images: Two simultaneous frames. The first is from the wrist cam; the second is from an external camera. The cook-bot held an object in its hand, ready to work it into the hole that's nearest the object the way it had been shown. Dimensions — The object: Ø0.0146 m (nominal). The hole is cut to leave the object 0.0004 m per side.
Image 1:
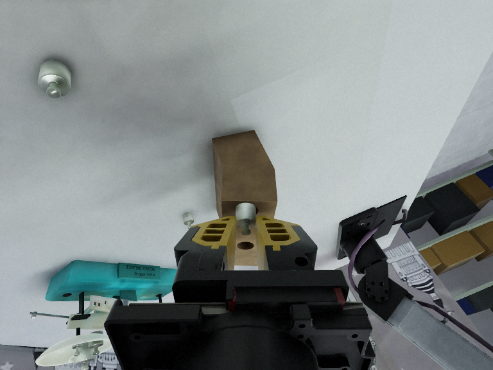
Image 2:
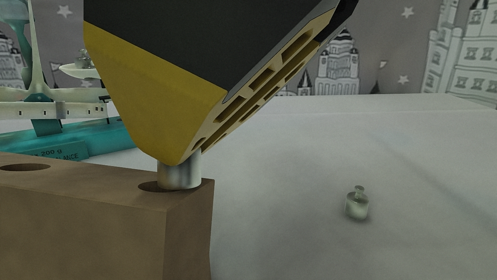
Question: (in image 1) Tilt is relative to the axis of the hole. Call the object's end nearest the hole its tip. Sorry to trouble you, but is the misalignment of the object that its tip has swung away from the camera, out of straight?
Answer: No
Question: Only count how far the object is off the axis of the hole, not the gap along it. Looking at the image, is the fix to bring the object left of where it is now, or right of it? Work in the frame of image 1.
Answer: The fix is to bring it right.
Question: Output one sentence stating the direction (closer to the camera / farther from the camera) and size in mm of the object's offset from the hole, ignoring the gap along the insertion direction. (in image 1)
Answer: The object is 6 mm closer to the camera.
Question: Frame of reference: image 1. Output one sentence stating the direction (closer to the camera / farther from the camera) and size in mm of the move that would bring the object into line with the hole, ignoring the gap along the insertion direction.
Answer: Move it 6 mm farther from the camera.
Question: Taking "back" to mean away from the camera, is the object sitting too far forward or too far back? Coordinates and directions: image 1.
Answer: too far forward
